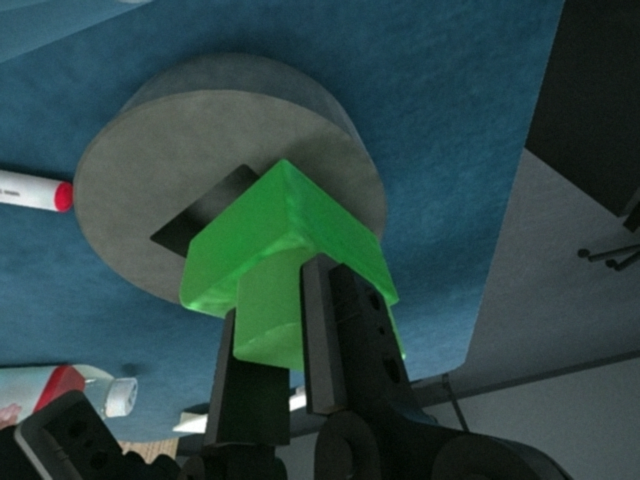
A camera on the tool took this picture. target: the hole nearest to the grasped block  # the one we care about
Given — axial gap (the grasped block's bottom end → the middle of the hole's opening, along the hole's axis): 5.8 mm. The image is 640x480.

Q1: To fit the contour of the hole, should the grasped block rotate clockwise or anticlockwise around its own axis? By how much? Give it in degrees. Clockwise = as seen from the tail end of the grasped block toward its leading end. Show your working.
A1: Across its leading end, its midline runs from (248, 266) to (338, 202)
Matched to the hole, that would run from (243, 264) to (342, 206)
So it's rolled about 6° anticlockwise
Answer: 6° clockwise

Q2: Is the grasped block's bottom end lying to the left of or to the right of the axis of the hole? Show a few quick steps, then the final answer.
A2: Leading end at (288, 237), hole at (249, 243)
Gap along the axis ≈ 5.8 mm
Pushed straight in, it lands at (288, 229)
Its miss has a component of 39.0 px to the right
Scale that way ≈ 2.06 px/mm
Offset = 39.0 / 2.06 = 18.9 mm
Answer: Right

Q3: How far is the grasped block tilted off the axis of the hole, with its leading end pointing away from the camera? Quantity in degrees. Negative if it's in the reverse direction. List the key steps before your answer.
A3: Leading end at (288, 237)
50 mm back along its center line: (297, 343)
If it were straight, that would be at (297, 339)
The difference has a component of 3.5 px further from the camera
At about 1.24 px/mm, that's 3.5 / 1.24 = 2.8 mm
Its tail end leans asin(2.8 / 50) = 3° that way, so its leading end points nearer to the camera
Answer: -3

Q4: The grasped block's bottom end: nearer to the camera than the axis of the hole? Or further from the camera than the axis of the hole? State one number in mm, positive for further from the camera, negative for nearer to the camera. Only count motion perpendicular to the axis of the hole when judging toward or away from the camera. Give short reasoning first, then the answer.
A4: Leading end at (288, 237), hole at (249, 243)
Gap along the axis ≈ 5.8 mm
Pushed straight in, it lands at (288, 229)
Its miss has a component of 13.6 px nearer to the camera
Scale that way ≈ 1.43 px/mm
Offset = 13.6 / 1.43 = 9.5 mm
Answer: -9.5
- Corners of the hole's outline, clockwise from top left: (147, 238), (243, 161), (335, 246), (252, 293)
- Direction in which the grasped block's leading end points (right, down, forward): [-0.14, -0.76, 0.64]
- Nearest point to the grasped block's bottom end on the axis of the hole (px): (248, 251)
